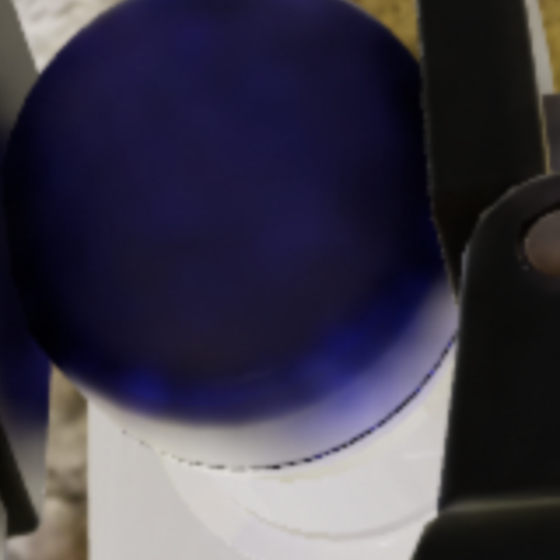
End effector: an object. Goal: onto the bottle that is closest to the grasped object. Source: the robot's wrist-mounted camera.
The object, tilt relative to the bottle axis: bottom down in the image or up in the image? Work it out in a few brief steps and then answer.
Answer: Bottom at (267, 254)
20 mm back along its center line: (211, 179)
If it were straight, that would be at (201, 162)
The difference has a component of 17.6 px down in the image
At about 15.09 px/mm, that's 17.6 / 15.09 = 1.2 mm
Its back end leans asin(1.2 / 20) = 3° that way, so its bottom points up in the image
Answer: up
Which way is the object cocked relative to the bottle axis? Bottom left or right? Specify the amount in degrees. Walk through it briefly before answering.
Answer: Bottom at (267, 254)
20 mm back along its center line: (211, 179)
If it were straight, that would be at (201, 162)
The difference has a component of 9.9 px right
At about 15.42 px/mm, that's 9.9 / 15.42 = 0.6 mm
Its back end leans asin(0.6 / 20) = 2° that way, so its bottom points left
Answer: left, 2°
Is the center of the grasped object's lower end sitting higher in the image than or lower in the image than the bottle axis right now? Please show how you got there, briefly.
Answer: Bottom at (267, 254), bottle at (298, 297)
Gap along the axis ≈ 5.0 mm
Pushed straight on, it lands at (282, 275)
Its miss has a component of 22.6 px up in the image
Scale that way ≈ 13.59 px/mm
Offset = 22.6 / 13.59 = 1.7 mm
Answer: higher
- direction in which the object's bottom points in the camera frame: [0.11, 0.40, 0.91]
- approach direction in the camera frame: [0.14, 0.45, 0.88]
